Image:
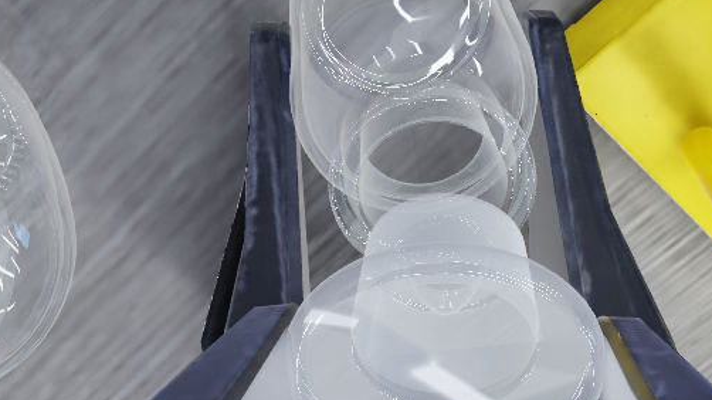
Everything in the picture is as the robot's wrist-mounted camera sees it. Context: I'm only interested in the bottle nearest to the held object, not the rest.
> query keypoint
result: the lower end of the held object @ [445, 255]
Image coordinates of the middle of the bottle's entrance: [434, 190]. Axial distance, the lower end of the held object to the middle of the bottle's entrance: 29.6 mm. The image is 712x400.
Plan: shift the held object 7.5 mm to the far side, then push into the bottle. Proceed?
No. Swing the held object's rear end 8° right and 7° to the near side, pivoting on its leading end. Then make that move, and push it straight in.
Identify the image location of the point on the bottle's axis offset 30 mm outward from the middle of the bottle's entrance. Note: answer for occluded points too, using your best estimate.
[457, 301]
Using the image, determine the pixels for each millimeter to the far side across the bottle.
5.5
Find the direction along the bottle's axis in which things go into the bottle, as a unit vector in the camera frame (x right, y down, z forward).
[-0.12, -0.56, 0.82]
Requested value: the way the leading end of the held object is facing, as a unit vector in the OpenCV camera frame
[-0.01, -0.68, 0.74]
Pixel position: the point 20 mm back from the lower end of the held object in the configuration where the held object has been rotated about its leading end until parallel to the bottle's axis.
[464, 347]
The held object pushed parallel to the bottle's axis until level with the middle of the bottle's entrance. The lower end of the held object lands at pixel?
[423, 150]
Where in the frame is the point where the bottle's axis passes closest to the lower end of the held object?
[456, 299]
